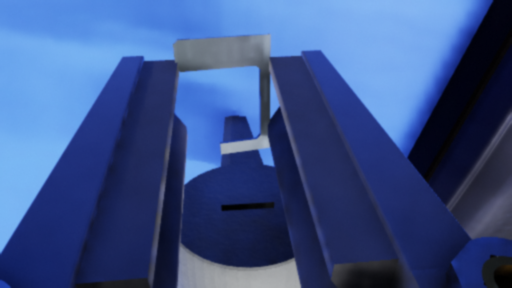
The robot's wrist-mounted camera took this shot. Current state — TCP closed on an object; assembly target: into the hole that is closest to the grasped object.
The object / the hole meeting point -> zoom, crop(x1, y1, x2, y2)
crop(90, 20, 340, 270)
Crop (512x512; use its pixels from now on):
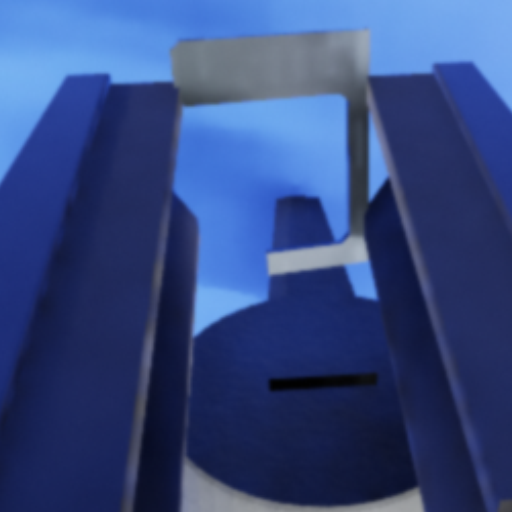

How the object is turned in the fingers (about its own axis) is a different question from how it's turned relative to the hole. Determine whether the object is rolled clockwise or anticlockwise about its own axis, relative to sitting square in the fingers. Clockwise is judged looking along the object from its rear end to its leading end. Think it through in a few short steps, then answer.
Across its leading end, its midline runs from (267,273) to (367,259)
Square in the fingers, that would run from (266,269) to (369,263)
So it's rolled about 10° anticlockwise
=> anticlockwise

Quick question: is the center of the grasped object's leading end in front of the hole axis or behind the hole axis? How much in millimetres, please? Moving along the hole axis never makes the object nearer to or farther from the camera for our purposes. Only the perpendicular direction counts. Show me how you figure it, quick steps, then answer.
Leading end at (318,266), hole at (324,381)
Gap along the axis ≈ 14.8 mm
Pushed straight in, it lands at (318,359)
Its miss has a component of 22.8 px away from the viewer
Scale that way ≈ 4.78 px/mm
Offset = 22.8 / 4.78 = 4.8 mm
=> behind, 4.8 mm

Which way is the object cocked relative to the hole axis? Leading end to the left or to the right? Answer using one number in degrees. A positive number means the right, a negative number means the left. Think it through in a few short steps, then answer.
Leading end at (318,266)
20 mm back along its center line: (314,112)
If it were straight, that would be at (318,116)
The difference has a component of 4.1 px to the left
At about 8.77 px/mm, that's 4.1 / 8.77 = 0.5 mm
Its rear end leans asin(0.5 / 20) = 1° that way, so its leading end points to the right
=> 1

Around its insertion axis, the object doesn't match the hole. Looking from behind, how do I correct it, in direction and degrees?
Clockwise by 10°

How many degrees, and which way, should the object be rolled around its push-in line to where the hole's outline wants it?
10° clockwise.

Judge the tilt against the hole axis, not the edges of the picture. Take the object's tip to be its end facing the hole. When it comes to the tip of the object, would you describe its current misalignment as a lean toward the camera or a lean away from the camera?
Toward

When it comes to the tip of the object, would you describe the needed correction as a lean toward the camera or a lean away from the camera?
Away

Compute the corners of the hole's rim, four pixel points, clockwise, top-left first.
(268,379), (377,372), (380,384), (269,391)

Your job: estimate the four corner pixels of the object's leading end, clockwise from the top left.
(266,271), (366,257), (368,261), (268,275)

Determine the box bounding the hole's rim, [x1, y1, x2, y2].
[268, 372, 380, 391]

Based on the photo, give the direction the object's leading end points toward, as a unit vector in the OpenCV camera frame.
[0.01, 0.89, 0.45]
